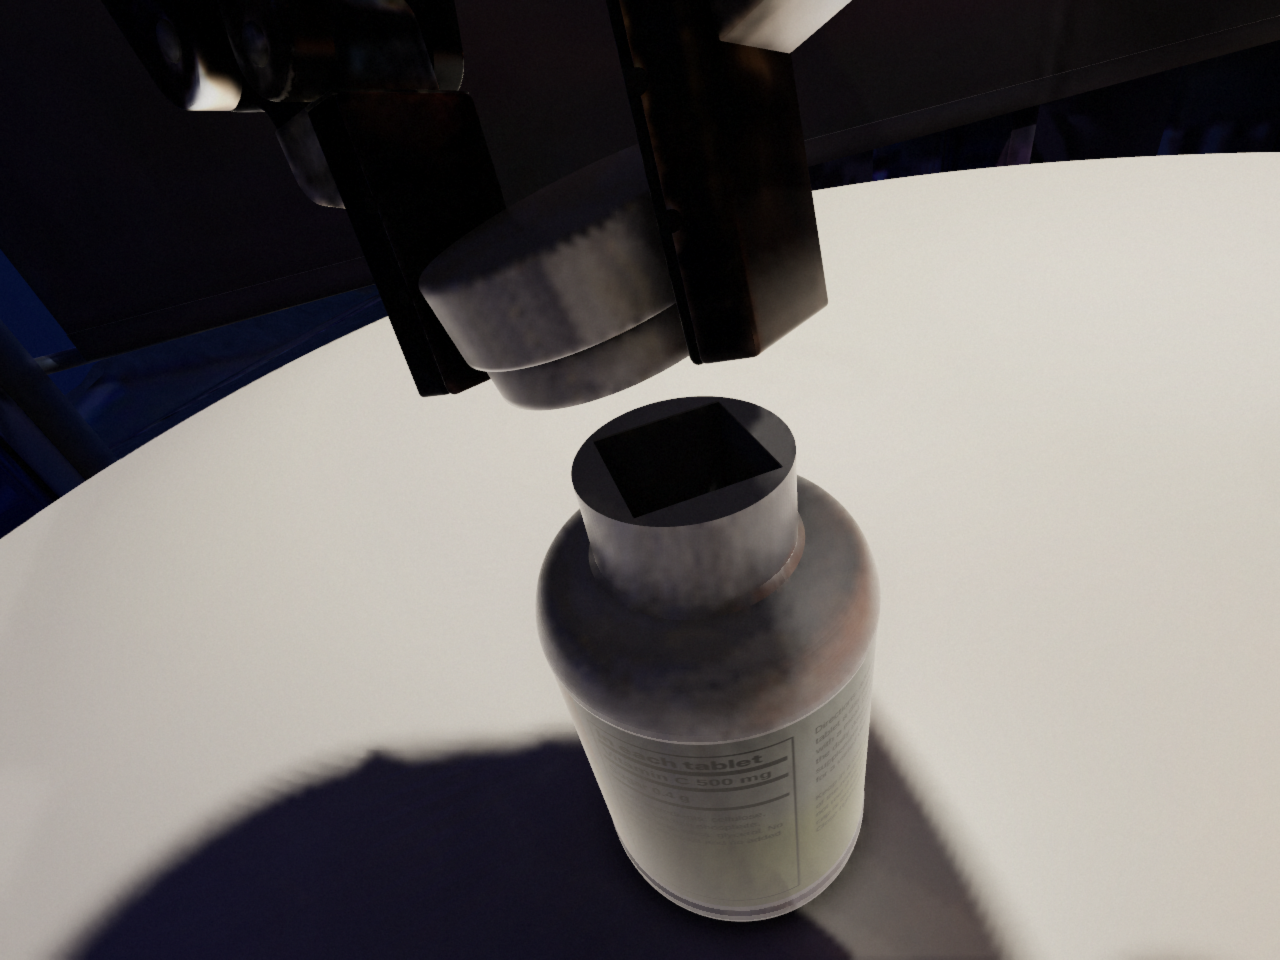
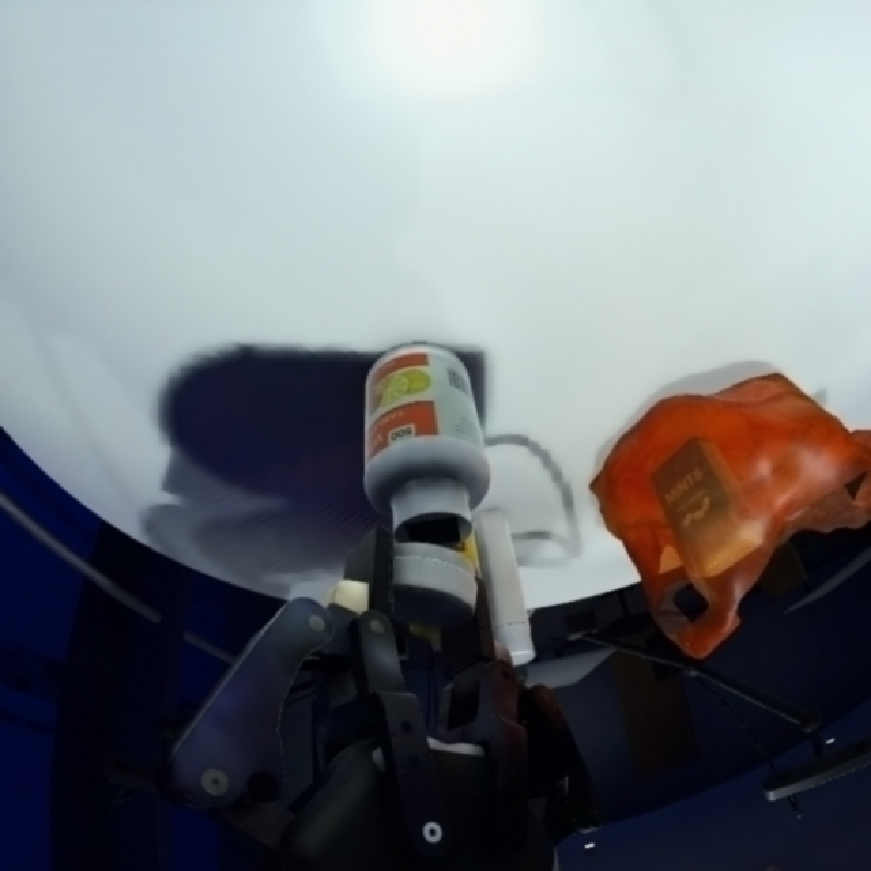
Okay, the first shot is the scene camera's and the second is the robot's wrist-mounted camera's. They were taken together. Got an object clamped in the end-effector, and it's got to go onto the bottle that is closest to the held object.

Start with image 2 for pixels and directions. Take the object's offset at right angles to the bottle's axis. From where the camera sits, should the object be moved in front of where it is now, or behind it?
behind

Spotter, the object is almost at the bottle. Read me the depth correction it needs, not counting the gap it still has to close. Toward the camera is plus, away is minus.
-5.6 mm

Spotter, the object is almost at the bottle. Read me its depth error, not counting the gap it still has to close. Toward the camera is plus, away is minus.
+5.6 mm

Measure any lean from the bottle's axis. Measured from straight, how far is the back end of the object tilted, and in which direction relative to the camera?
3°, toward the camera

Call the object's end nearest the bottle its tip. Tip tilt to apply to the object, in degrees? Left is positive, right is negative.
+13°

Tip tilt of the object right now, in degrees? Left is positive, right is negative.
-13°

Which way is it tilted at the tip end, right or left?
right

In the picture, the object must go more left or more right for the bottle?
More right
